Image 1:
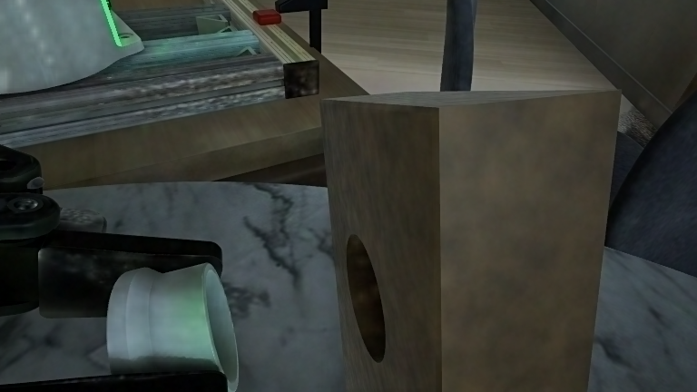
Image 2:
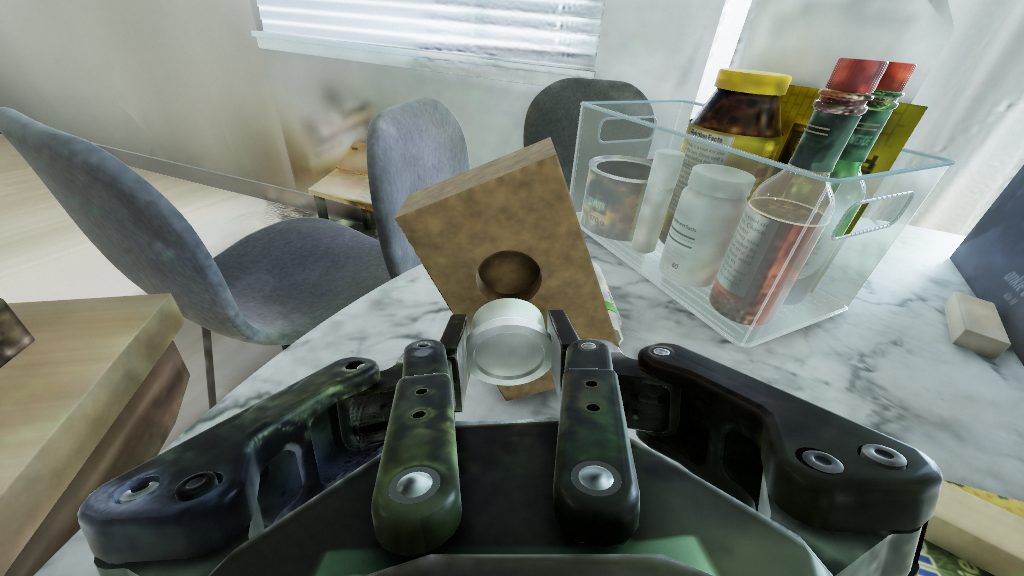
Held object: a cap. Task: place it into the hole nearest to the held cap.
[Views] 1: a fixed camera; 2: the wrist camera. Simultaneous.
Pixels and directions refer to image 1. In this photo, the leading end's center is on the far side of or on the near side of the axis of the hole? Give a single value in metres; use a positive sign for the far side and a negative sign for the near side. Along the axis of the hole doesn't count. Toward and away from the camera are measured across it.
0.0004
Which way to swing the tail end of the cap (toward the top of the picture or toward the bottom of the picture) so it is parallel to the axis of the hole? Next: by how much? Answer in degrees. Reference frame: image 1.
Up, 5°
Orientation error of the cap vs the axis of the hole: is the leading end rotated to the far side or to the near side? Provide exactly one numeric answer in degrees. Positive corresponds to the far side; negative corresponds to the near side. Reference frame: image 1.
-4
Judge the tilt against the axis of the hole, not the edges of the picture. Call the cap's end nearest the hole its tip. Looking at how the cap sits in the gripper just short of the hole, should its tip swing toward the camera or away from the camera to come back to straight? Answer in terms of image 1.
Its tip should swing 4° away from the camera.
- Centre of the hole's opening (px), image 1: (363, 296)
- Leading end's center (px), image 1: (222, 324)
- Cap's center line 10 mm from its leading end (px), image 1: (176, 338)
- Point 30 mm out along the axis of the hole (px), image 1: (237, 322)
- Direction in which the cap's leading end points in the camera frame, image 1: [0.95, -0.24, 0.19]
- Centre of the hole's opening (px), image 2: (509, 279)
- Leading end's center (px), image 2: (507, 324)
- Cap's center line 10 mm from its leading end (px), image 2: (508, 343)
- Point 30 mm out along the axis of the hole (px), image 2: (509, 319)
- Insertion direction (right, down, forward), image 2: [-0.01, -0.56, 0.83]
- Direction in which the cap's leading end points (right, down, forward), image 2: [-0.04, -0.64, 0.77]
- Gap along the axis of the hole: 0.0332 m
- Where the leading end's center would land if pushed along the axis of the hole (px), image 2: (508, 279)
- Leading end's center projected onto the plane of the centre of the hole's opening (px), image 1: (362, 294)
